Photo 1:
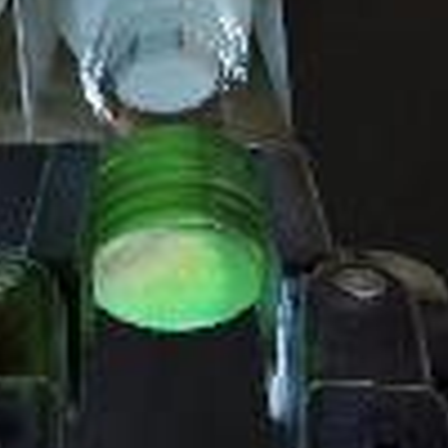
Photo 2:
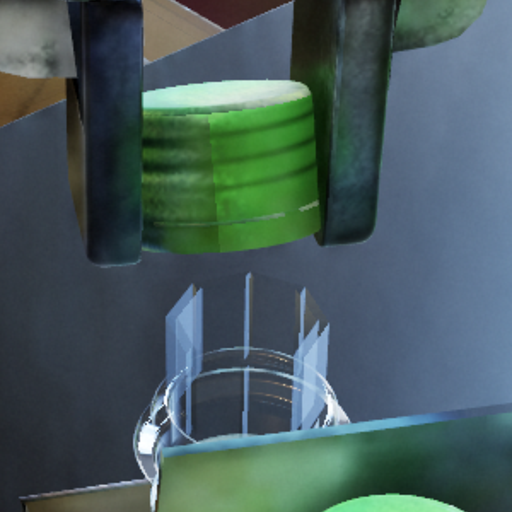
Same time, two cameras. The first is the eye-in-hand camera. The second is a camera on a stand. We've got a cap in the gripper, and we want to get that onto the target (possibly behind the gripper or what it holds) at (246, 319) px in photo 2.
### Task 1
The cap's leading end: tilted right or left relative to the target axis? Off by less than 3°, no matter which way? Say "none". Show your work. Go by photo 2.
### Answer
Leading end at (224, 231)
10 mm back along its center line: (218, 153)
If it were straight, that would be at (225, 165)
The difference has a component of 7.7 px left
At about 7.99 px/mm, that's 7.7 / 7.99 = 1.0 mm
Its back end leans asin(1.0 / 10) = 6° that way, so its leading end points right
Final answer: Right
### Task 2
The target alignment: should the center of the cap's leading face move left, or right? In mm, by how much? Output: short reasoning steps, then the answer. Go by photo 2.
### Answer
Leading end at (224, 231), target at (246, 319)
Gap along the axis ≈ 8.0 mm
Pushed straight on, it lands at (224, 282)
Its miss has a component of 23.1 px left
Scale that way ≈ 7.79 px/mm
Offset = 23.1 / 7.79 = 3.0 mm
Final answer: Right, 3.0 mm
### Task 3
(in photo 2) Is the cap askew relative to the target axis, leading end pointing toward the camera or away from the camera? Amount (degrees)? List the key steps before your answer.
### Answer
If it were straight, the cap would be seen about 55° from end-on
It's seen about 79° from end-on
Its back end leans 79 - 55 = 24° away from the camera, so its leading end points toward the camera
Final answer: Toward, 24°
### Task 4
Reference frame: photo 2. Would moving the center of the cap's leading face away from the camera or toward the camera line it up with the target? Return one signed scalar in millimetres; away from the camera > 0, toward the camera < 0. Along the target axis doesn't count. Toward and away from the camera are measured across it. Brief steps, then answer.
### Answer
Photo 2: leading end at (224, 231), target at (246, 319)
Photo 1: leading end at (174, 183), target at (166, 111)
Let g be the gap along the axis, d the offset away from photo 2's camera, and s the offset to the right in photo 2
s ≈ -3.0 mm
In photo 2 it looks 11.1 mm out along the axis: 0.79 g + 0.61 d = 11.1
In photo 1 it looks 10.7 mm out along the axis: 0.37 g + 0.9 d - 0.24 s = 10.7
Solving: g = 8.0 mm, d = 7.8 mm
Final answer: -7.8
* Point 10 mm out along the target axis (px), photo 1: (167, 136)
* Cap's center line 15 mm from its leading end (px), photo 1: (177, 266)
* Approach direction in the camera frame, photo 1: [-0.02, -0.35, 0.94]
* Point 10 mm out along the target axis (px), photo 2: (248, 255)
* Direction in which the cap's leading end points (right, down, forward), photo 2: [0.09, 0.96, 0.28]
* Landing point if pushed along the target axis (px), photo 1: (173, 160)
